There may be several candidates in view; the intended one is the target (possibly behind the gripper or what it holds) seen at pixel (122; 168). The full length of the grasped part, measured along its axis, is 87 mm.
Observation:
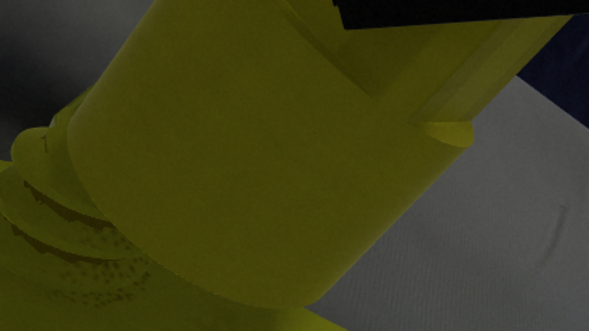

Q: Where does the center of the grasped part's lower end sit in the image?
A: (215, 203)
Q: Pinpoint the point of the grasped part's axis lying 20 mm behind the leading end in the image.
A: (296, 108)
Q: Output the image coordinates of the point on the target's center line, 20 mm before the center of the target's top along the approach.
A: (185, 55)
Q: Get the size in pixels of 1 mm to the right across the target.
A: 8.2
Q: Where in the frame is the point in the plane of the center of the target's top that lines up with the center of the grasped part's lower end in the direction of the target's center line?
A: (208, 215)
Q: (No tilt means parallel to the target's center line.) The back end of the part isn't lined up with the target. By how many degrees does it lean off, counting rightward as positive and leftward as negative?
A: +6.0°
